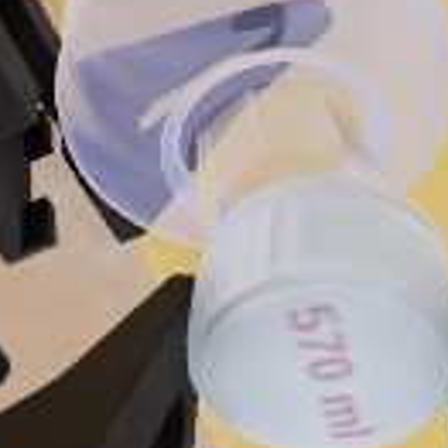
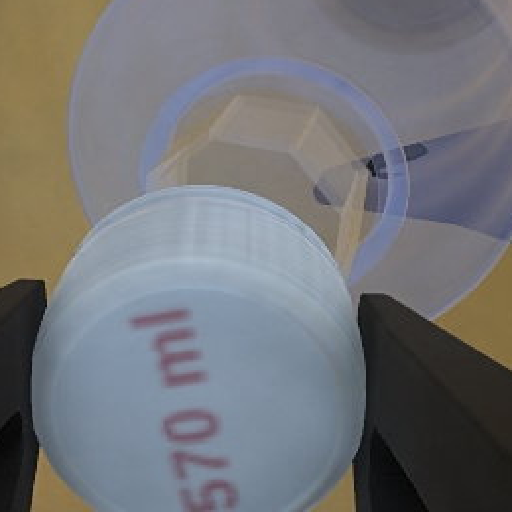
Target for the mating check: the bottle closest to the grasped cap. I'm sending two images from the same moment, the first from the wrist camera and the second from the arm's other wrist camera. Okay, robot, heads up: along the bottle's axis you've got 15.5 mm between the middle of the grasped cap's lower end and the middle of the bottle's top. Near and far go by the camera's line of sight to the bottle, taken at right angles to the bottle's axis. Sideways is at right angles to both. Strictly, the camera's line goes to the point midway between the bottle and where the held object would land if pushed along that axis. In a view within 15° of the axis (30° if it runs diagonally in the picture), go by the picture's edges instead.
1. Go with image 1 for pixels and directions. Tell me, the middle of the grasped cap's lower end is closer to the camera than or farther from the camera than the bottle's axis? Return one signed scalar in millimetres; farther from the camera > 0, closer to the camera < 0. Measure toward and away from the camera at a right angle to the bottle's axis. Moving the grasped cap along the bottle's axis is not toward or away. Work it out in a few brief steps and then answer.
Image 1: leading end at (326, 272), bottle at (298, 217)
Image 2: leading end at (203, 314), bottle at (242, 234)
Let g be the gap along the axis, d the offset away from image 1's camera, and s the offset to the right in image 1
s ≈ 1.4 mm
In image 1 it looks 8.1 mm out along the axis: 0.65 g + 0.76 d - 0.01 s = 8.1
In image 2 it looks 9.9 mm out along the axis: 0.46 g - 0.69 d + 0.55 s = 9.9
Solving: g = 15.7 mm, d = -2.8 mm
So: -2.8
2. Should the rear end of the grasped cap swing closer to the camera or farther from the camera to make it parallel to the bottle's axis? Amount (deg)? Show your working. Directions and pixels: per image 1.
If it were straight, the grasped cap would be seen about 45° from end-on
It's seen about 41° from end-on
Its rear end leans 45 - 41 = 4° closer to the camera, so its leading end points farther from the camera
So: farther, 4 degrees
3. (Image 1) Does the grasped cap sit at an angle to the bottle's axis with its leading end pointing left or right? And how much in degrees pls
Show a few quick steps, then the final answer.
Leading end at (326, 272)
10 mm back along its center line: (326, 326)
If it were straight, that would be at (345, 326)
The difference has a component of 17.6 px left
At about 8.18 px/mm, that's 17.6 / 8.18 = 2.2 mm
Its rear end leans asin(2.2 / 10) = 13° that way, so its leading end points right
So: right, 13 degrees
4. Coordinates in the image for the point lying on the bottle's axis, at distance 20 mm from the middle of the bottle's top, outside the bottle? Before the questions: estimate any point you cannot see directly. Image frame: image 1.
(329, 313)
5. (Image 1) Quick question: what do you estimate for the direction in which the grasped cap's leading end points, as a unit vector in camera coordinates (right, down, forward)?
[-0.01, -0.48, 0.88]
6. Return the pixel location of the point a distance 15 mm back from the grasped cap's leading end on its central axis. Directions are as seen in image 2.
(197, 393)
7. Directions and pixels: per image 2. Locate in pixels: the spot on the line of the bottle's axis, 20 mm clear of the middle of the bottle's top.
(198, 309)
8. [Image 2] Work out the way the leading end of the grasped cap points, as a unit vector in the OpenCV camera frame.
[0.06, -0.35, 0.94]
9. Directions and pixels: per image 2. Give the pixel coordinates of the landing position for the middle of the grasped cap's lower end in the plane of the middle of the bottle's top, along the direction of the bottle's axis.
(236, 255)
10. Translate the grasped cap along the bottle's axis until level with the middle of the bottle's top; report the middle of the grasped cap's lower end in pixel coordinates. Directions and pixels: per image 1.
(302, 200)
